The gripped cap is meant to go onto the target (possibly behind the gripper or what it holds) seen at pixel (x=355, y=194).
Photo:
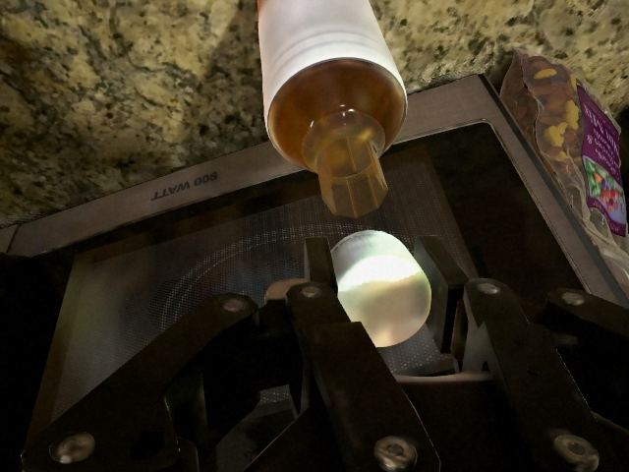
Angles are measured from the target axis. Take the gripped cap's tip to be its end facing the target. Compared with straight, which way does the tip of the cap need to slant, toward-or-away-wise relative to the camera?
Toward the camera

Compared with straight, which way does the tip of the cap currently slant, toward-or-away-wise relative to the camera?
Away from the camera

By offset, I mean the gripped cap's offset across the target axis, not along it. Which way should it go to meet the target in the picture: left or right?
Right
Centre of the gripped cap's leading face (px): [368, 273]
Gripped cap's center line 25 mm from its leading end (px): [381, 308]
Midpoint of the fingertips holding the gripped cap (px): [368, 262]
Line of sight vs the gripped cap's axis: 26°
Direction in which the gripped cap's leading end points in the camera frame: [-0.06, -0.34, 0.94]
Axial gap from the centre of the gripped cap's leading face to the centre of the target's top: 38 mm
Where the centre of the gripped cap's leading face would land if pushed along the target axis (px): [350, 195]
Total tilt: 28°
